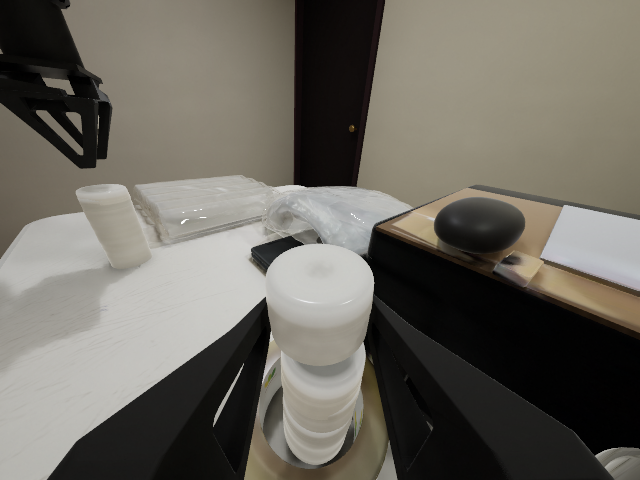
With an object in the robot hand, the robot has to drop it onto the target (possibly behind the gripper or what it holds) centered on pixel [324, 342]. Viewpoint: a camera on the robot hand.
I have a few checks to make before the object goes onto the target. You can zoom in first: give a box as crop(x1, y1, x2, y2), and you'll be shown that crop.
crop(210, 220, 400, 410)
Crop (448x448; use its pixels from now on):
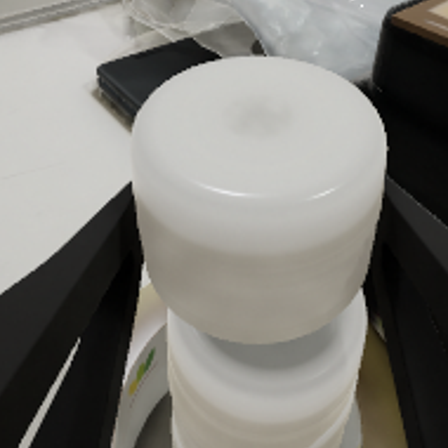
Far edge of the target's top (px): [276, 215]
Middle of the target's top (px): [269, 288]
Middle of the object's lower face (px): [257, 229]
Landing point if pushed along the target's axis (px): [251, 288]

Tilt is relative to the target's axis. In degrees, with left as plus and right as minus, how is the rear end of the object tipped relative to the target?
+3°

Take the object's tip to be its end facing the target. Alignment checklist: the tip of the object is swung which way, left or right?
right
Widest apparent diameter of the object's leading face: 227 px
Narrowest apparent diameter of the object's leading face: 190 px
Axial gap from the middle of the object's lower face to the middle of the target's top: 22.3 mm

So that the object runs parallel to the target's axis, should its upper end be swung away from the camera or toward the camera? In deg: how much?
1° away

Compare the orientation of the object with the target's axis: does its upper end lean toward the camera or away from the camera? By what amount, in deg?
1° toward
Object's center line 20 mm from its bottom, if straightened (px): [263, 166]

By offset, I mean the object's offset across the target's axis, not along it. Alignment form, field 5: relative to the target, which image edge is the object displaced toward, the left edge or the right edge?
Left edge

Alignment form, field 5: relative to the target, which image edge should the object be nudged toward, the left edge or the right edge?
Right edge
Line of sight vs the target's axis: 35°

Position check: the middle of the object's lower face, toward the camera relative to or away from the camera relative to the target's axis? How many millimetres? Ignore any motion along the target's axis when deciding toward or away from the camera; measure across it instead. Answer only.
0.6 mm toward
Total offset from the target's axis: 4.7 mm
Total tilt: 3°
